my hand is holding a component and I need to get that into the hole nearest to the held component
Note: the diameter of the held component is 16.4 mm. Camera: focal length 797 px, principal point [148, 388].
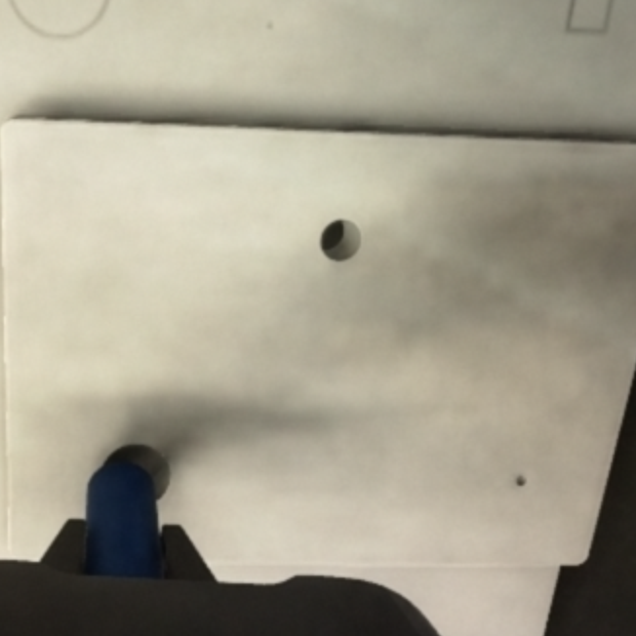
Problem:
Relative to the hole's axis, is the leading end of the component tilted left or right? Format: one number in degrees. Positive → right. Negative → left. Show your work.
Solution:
Leading end at [121, 490]
30 mm back along its center line: [123, 569]
If it were straight, that would be at [123, 556]
The difference has a component of 1.1 px left
At about 4.88 px/mm, that's 1.1 / 4.88 = 0.2 mm
Its back end leans asin(0.2 / 30) = 0° that way
Final answer: 0
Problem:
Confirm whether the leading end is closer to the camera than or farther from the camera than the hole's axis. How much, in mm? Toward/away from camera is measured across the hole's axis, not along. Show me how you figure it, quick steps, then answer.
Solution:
Leading end at [121, 490], hole at [135, 476]
Gap along the axis ≈ 3.2 mm
Pushed straight in, it lands at [120, 484]
Its miss has a component of 6.7 px farther from the camera
Scale that way ≈ 3.72 px/mm
Offset = 6.7 / 3.72 = 1.8 mm
Final answer: Farther, 1.8 mm
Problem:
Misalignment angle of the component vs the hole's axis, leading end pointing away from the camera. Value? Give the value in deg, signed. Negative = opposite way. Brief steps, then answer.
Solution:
If it were straight, the component would be seen about 27° from end-on
It's seen about 33° from end-on
Its back end leans 33 - 27 = 6° farther from the camera, so its leading end points closer to the camera
Final answer: -6
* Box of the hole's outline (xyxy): [101, 444, 170, 507]
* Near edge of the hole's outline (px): [134, 444]
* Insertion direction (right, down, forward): [-0.05, -0.33, 0.94]
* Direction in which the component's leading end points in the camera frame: [-0.04, -0.43, 0.90]
